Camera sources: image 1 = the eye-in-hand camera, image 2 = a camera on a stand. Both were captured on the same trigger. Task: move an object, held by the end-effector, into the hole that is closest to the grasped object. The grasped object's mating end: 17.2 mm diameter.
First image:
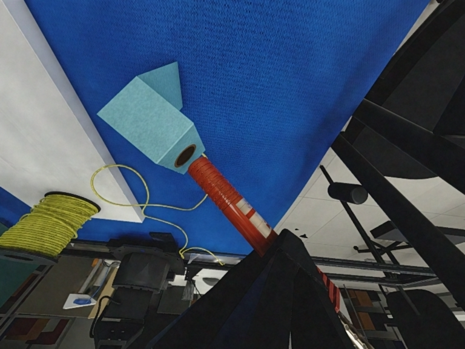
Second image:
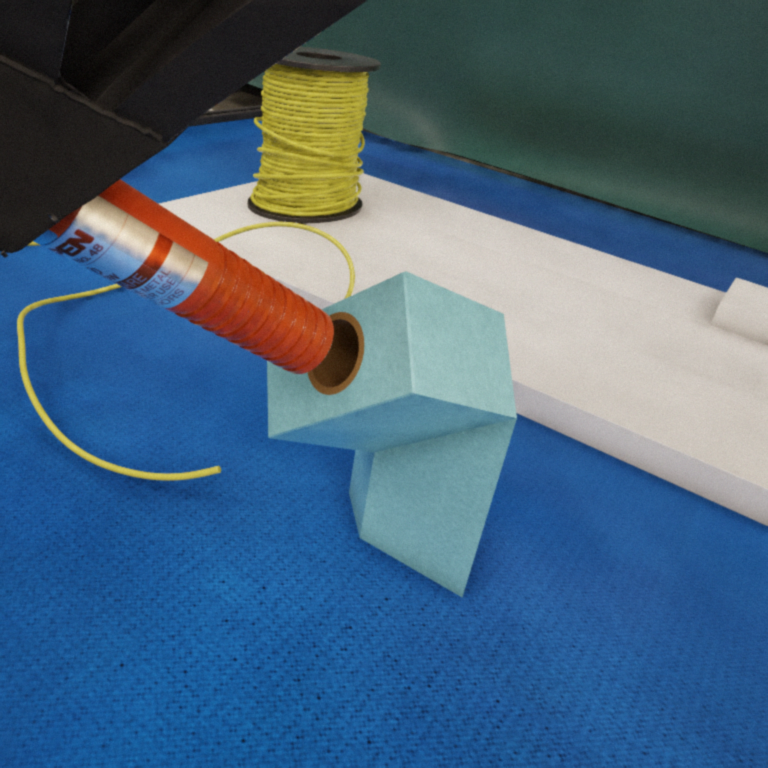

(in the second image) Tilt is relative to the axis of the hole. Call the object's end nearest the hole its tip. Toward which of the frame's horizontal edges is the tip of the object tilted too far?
Toward the bottom edge

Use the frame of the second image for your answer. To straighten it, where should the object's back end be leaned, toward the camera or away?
It should be leaned away from the camera.

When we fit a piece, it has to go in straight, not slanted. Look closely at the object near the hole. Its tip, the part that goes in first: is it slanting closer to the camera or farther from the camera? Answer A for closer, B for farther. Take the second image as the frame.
B
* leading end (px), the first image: [196, 164]
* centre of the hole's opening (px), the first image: [185, 156]
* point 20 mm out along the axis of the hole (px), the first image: [206, 173]
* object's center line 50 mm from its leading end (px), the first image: [245, 219]
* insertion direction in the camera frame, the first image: [-0.77, -0.64, 0.02]
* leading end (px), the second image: [308, 343]
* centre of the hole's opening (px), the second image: [334, 353]
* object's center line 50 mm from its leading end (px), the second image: [134, 242]
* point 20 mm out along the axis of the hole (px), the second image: [272, 336]
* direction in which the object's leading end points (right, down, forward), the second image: [0.57, 0.33, 0.75]
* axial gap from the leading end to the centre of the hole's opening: 10.8 mm
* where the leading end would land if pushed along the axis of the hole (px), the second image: [340, 351]
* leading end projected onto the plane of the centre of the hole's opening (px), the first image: [185, 154]
